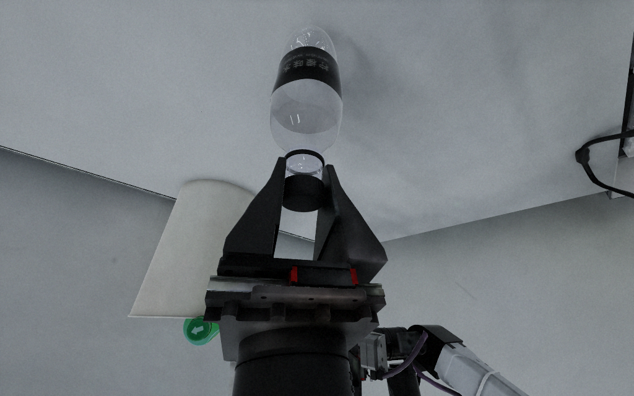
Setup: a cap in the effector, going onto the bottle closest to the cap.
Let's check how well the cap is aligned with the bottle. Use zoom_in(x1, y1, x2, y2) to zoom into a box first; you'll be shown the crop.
zoom_in(240, 140, 340, 240)
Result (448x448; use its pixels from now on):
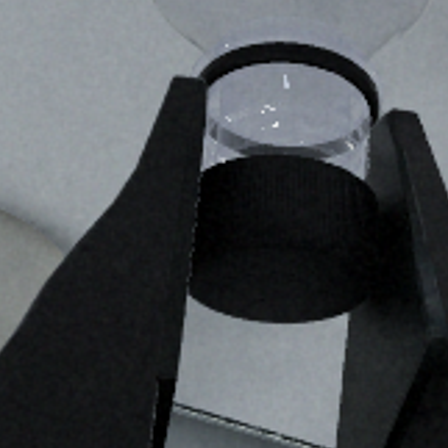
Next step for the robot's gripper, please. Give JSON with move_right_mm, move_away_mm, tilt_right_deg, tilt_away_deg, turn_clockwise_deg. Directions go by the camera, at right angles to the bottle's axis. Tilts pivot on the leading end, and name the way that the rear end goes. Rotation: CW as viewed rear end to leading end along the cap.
{"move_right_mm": 0.0, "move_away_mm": 1.9, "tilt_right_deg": 0, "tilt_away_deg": 0, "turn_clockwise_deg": 0}
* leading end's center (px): (281, 205)
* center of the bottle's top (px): (282, 182)
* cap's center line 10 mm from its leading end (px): (278, 263)
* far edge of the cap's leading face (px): (279, 250)
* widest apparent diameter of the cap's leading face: 194 px
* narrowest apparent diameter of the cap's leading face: 97 px
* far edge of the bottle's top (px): (280, 220)
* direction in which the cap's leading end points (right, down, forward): [0.02, -0.89, 0.46]
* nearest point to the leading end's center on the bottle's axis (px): (280, 211)
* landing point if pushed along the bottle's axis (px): (282, 175)
